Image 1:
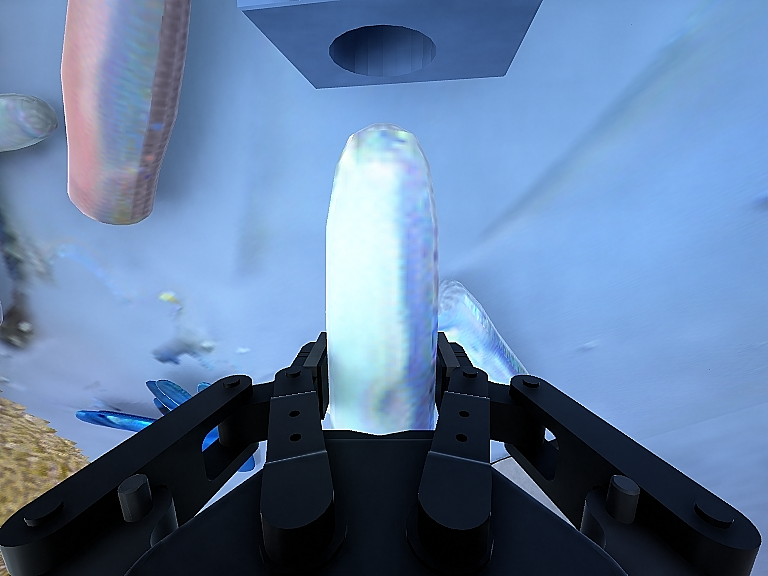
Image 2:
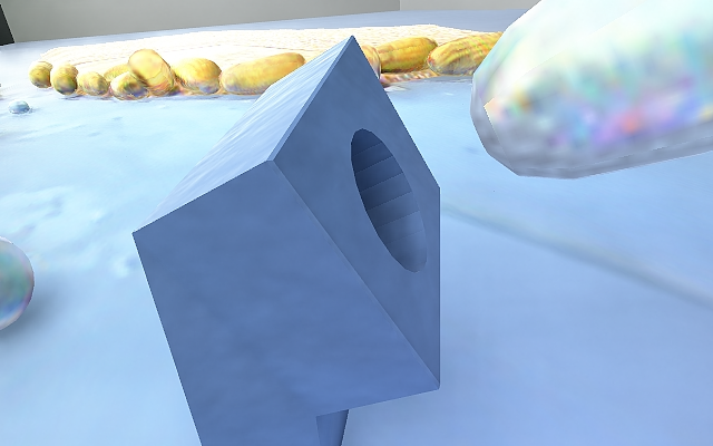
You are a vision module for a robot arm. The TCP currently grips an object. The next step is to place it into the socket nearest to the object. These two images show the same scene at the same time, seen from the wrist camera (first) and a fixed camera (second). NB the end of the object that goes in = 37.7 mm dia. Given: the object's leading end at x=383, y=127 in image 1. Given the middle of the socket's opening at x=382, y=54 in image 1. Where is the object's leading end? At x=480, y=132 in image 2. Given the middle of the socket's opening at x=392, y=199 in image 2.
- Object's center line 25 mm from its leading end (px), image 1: x=383, y=198
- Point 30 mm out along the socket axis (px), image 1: x=383, y=142
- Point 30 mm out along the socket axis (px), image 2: x=508, y=149
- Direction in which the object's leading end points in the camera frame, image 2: [-0.83, 0.36, 0.42]
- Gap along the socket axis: 26.0 mm
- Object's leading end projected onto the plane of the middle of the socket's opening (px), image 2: x=380, y=178
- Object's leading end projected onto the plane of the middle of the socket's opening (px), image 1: x=382, y=46
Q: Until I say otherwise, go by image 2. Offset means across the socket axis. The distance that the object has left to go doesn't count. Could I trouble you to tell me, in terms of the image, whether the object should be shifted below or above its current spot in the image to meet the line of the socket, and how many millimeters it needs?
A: Below, 6.2 mm
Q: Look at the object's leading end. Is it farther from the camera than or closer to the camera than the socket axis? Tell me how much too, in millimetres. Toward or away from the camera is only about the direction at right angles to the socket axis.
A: 1.8 mm closer
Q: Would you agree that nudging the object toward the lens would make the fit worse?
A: Yes
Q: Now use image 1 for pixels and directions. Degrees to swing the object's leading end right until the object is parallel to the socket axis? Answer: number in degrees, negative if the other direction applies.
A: 0
